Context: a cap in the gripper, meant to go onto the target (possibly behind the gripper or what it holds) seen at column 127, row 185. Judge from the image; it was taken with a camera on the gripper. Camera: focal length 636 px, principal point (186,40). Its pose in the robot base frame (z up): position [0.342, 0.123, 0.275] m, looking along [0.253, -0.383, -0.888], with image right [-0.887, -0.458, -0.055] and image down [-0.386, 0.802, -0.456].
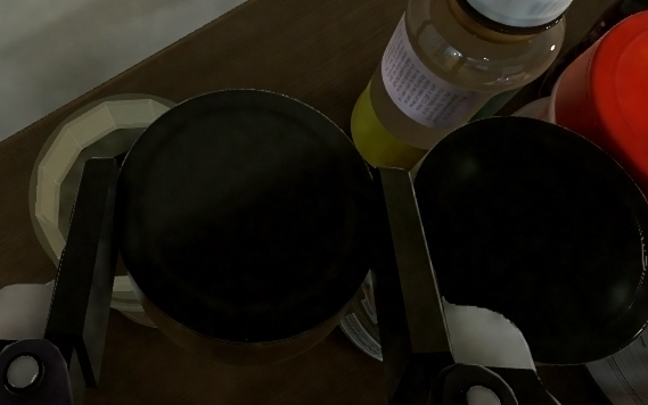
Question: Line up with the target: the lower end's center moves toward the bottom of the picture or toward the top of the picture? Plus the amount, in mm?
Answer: up, 15 mm
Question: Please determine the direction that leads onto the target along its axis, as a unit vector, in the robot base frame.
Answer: [0.00, 0.00, -1.00]
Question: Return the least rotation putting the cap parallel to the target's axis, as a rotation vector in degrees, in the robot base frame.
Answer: [-9, -4, 0]
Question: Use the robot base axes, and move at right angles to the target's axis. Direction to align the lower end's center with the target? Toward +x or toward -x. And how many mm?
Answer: +x, 32 mm
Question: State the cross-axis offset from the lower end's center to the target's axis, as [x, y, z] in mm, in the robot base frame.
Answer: [32.0, 0.0, 0.0]
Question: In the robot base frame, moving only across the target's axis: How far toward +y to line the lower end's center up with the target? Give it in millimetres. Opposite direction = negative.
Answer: 0
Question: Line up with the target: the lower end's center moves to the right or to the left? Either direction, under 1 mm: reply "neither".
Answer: left
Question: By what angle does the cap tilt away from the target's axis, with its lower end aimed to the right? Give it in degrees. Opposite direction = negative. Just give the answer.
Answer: -1
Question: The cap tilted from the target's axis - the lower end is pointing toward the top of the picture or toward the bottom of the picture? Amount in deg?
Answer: down, 10 deg
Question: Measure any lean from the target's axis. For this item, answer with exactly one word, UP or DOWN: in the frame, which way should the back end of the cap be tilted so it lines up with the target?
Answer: DOWN
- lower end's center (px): (241,237)
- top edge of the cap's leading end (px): (237,133)
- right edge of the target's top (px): (222,183)
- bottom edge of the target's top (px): (122,286)
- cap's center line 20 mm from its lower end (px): (244,202)
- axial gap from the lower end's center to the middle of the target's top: 8 mm
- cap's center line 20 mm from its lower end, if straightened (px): (244,219)
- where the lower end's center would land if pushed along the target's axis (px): (241,243)
